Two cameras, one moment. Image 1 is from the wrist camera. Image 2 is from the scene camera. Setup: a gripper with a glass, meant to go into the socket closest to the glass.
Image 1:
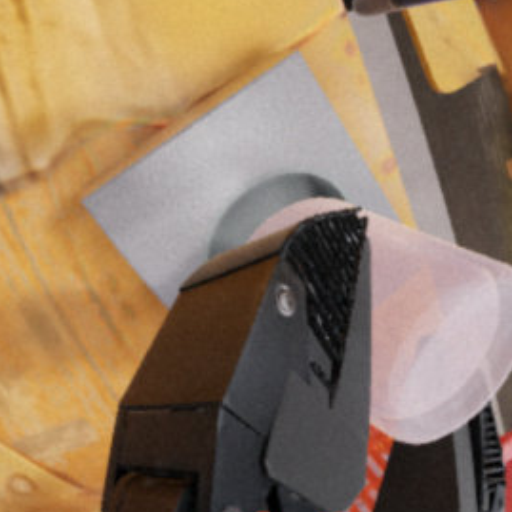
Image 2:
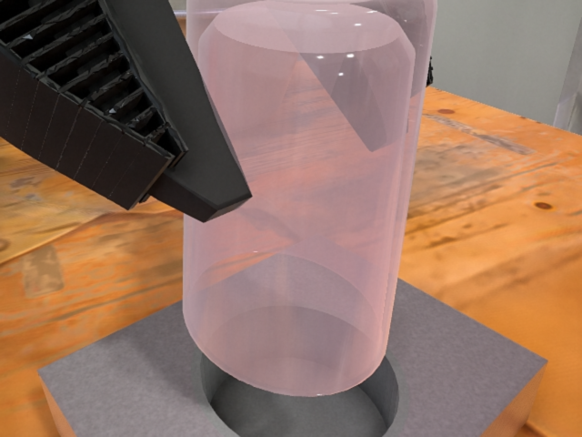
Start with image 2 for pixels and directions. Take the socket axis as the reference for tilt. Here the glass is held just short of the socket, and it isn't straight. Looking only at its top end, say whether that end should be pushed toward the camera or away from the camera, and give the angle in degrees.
Away from the camera, 3.2°
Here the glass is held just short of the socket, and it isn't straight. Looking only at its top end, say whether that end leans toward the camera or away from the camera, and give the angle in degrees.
Toward the camera, 3.2°
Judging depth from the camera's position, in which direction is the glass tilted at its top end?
Toward the camera's position
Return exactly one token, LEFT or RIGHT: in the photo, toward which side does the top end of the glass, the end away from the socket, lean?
RIGHT
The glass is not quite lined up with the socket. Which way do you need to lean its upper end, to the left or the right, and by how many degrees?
To the left, 3.3°
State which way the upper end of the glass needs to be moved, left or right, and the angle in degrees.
Left, 3.3 degrees
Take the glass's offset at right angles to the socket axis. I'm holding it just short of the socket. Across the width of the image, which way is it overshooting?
To the left.
